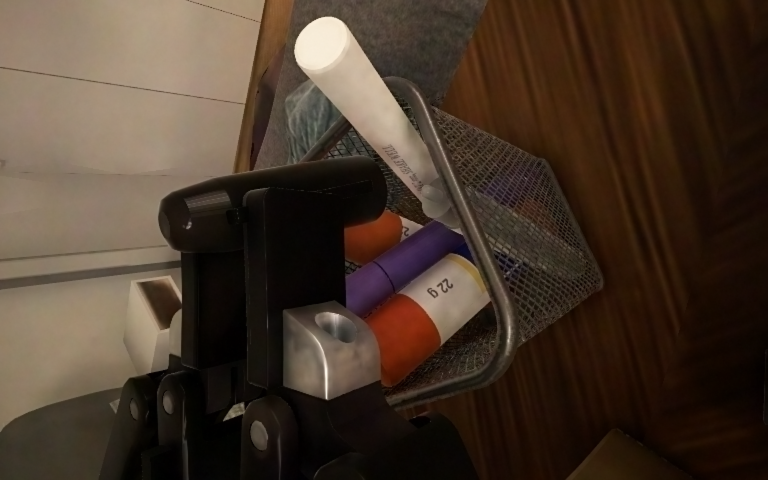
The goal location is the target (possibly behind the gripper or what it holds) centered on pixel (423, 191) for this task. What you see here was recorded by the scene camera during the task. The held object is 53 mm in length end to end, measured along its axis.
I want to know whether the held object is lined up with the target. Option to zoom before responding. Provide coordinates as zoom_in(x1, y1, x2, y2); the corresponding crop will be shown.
zoom_in(300, 110, 450, 260)
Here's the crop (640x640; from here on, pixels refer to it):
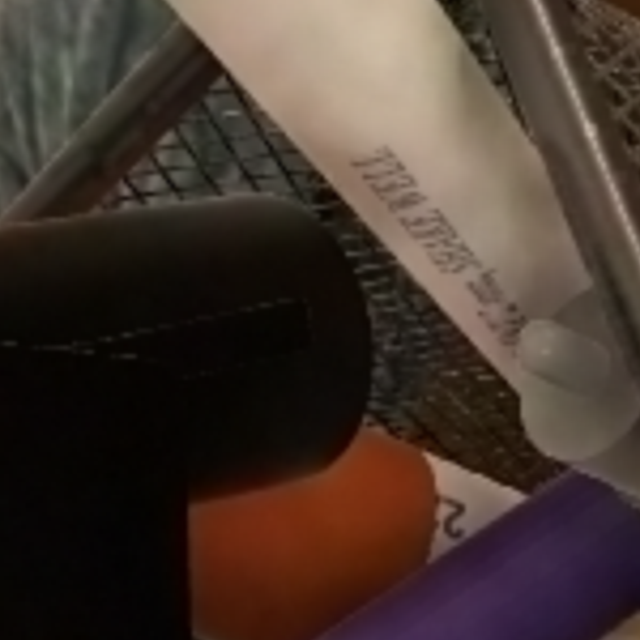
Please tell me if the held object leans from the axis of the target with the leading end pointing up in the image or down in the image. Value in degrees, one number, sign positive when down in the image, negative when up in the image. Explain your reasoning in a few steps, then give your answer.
Leading end at x=268, y=339
10 mm back along its center line: x=149, y=361
If it were straight, that would be at x=142, y=337
The difference has a component of 24.3 px down in the image
At about 16.74 px/mm, that's 24.3 / 16.74 = 1.5 mm
Its tail end leans asin(1.5 / 10) = 9° that way, so its leading end points up in the image
Answer: -9
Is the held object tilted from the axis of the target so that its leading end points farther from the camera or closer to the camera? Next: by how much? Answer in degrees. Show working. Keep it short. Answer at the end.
Leading end at x=268, y=339
10 mm back along its center line: x=149, y=361
If it were straight, that would be at x=142, y=337
The difference has a component of 6.2 px closer to the camera
At about 10.05 px/mm, that's 6.2 / 10.05 = 0.6 mm
Its tail end leans asin(0.6 / 10) = 3° that way, so its leading end points farther from the camera
Answer: farther, 3°
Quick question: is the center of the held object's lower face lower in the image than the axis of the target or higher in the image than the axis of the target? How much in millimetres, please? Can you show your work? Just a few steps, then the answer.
Leading end at x=268, y=339, target at x=527, y=347
Gap along the axis ≈ 24.9 mm
Pushed straight on, it lands at x=529, y=345
Its miss has a component of 2.1 px up in the image
Scale that way ≈ 13.83 px/mm
Offset = 2.1 / 13.83 = 0.2 mm
Answer: higher, 0.2 mm
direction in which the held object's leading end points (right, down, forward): [0.68, -0.21, 0.70]
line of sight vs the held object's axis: 47°
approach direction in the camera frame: [0.73, -0.06, 0.68]
